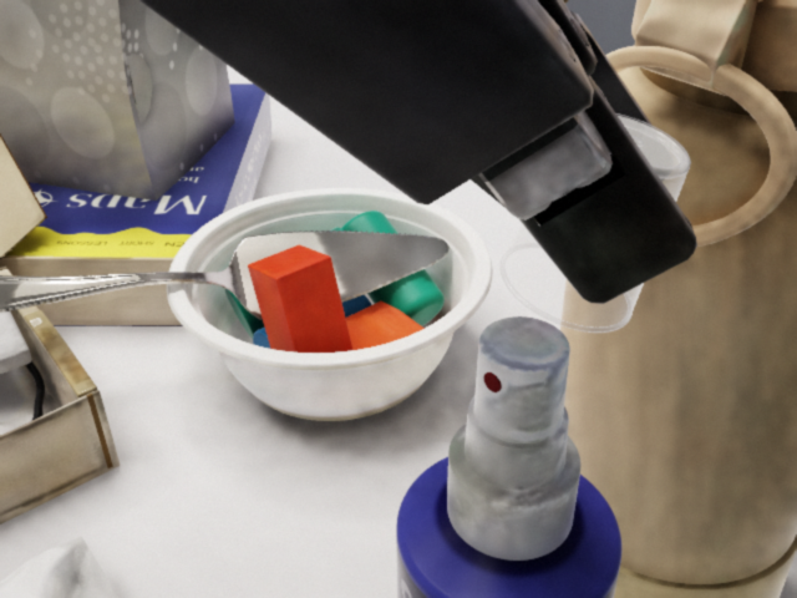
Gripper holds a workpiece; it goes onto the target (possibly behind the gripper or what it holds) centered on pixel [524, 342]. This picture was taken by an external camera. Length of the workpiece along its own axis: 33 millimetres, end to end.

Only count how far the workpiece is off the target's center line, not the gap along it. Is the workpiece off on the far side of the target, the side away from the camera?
Yes
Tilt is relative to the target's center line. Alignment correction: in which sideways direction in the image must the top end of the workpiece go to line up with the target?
Left
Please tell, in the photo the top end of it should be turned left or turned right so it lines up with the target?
left
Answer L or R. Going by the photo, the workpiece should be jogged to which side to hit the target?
L
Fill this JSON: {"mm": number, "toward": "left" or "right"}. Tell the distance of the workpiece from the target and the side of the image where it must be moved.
{"mm": 7, "toward": "left"}
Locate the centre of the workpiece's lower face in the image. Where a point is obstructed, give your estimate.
(565, 287)
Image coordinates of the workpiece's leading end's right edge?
(631, 310)
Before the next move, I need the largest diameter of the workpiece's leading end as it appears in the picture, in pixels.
142 px
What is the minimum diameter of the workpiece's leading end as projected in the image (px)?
71 px
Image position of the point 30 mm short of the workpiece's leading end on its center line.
(628, 154)
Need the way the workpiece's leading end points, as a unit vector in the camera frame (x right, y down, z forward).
[-0.27, 0.77, 0.58]
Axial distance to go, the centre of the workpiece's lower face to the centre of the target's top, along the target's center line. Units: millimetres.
6 mm
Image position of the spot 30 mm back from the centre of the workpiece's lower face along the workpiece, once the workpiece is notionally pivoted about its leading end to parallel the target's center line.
(582, 147)
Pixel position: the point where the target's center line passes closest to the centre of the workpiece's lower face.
(526, 316)
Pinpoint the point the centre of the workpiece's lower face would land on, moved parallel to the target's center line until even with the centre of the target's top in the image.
(562, 313)
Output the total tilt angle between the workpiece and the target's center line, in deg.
16 degrees
